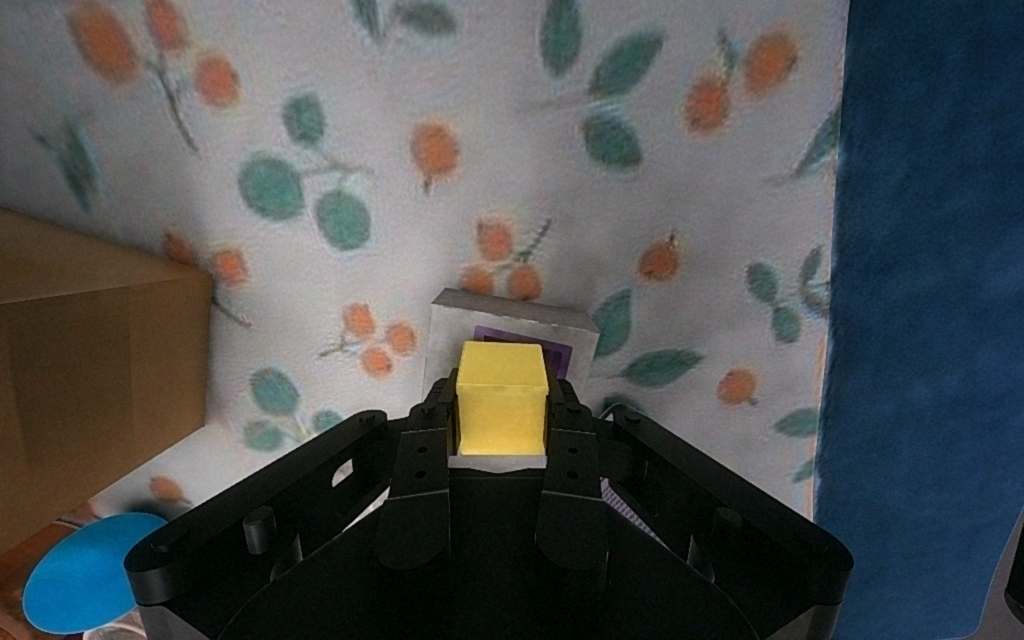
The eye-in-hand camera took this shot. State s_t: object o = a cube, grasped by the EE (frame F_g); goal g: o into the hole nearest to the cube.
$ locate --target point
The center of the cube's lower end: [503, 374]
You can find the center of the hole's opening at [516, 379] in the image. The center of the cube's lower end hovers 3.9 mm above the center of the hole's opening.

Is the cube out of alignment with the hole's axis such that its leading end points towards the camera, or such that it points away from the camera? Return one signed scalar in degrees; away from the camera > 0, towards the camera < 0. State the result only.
-6
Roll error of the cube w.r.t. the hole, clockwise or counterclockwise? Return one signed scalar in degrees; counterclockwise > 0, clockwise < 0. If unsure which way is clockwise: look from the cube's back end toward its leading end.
10
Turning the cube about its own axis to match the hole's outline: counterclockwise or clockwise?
clockwise
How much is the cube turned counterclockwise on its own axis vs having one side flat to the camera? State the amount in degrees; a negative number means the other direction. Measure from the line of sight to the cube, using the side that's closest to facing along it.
2
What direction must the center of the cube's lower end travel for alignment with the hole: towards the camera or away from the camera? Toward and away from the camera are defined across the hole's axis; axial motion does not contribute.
away
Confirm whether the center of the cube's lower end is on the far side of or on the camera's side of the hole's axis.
camera's side
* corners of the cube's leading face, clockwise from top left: [464, 340], [541, 339], [539, 405], [469, 406]
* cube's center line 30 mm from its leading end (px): [502, 416]
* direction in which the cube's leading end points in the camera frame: [-0.01, -0.42, 0.91]
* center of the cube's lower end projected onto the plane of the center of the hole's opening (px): [503, 370]
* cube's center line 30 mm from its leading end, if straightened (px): [500, 409]
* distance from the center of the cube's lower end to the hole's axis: 8 mm
